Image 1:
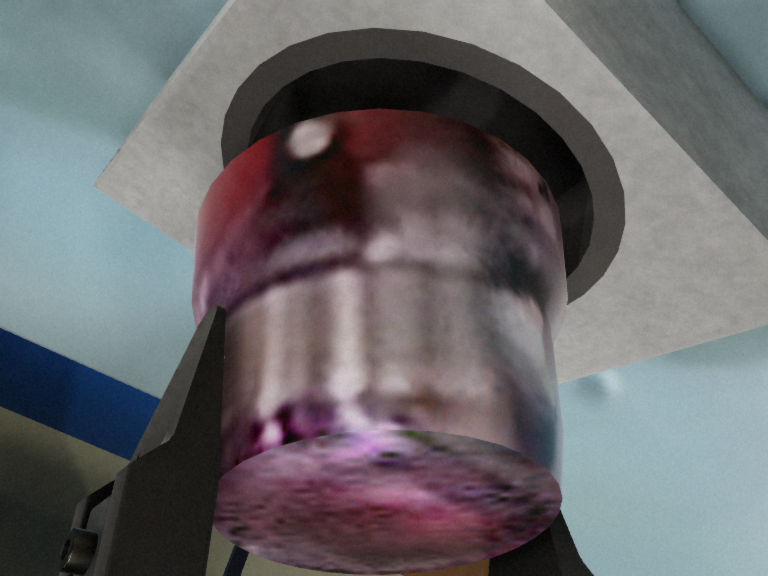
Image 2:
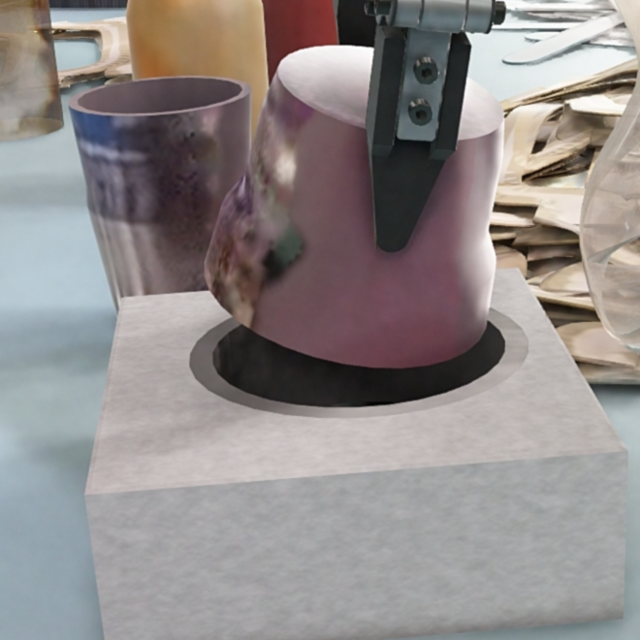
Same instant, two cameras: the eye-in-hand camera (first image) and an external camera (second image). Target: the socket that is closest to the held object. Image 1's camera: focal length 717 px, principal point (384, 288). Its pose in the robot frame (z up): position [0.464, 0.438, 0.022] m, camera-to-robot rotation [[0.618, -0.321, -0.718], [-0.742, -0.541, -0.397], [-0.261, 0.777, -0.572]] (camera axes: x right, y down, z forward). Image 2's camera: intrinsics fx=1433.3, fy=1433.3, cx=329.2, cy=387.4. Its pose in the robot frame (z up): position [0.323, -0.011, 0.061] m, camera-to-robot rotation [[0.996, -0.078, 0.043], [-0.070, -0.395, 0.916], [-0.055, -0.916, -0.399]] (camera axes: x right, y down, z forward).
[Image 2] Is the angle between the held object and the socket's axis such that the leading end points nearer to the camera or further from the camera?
further
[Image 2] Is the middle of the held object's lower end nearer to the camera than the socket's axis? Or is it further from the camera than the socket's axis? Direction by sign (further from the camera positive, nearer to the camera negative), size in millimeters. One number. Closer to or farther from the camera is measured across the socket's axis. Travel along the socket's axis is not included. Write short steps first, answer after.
Image 2: leading end at (346, 288), socket at (358, 347)
Image 1: leading end at (379, 259), socket at (412, 209)
Let g be the gap along the axis, d the offset away from image 2's camera, and s the offset to the right in image 2
s ≈ -2.4 mm
In image 2 it looks 16.9 mm out along the axis: 0.93 g + 0.37 d = 16.9
In image 1 it looks -3.8 mm across the axis (right is positive): -0.84 d + 0.54 s = -3.8
Solving: g = 17.0 mm, d = 3.0 mm
=> +3.0
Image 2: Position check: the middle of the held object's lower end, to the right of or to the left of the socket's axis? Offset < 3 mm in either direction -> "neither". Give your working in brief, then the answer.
Leading end at (346, 288), socket at (358, 347)
Gap along the axis ≈ 17.1 mm
Pushed straight in, it lands at (349, 343)
Its miss has a component of 8.3 px to the left
Scale that way ≈ 3.44 px/mm
Offset = 8.3 / 3.44 = 2.4 mm
=> neither
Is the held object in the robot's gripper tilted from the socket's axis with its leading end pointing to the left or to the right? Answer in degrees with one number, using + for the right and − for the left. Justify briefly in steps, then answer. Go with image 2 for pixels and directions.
Leading end at (346, 288)
30 mm back along its center line: (368, 194)
If it were straight, that would be at (341, 187)
The difference has a component of 26.1 px to the right
At about 3.6 px/mm, that's 26.1 / 3.6 = 7.2 mm
Its tail end leans asin(7.2 / 30) = 14° that way, so its leading end points to the left
=> -14
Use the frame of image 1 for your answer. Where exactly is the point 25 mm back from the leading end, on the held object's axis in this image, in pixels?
(381, 348)
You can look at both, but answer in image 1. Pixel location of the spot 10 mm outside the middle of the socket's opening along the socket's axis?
(402, 240)
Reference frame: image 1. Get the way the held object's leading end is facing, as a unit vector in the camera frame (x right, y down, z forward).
[-0.02, -0.77, 0.64]
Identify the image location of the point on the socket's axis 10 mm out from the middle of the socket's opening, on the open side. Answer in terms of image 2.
(356, 314)
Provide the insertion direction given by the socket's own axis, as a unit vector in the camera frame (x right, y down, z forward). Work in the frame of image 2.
[0.05, 0.92, 0.40]
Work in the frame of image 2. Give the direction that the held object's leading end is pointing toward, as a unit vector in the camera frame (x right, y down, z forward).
[-0.19, 0.83, 0.53]
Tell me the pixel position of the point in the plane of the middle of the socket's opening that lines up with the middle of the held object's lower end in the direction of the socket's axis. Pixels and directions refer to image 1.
(397, 206)
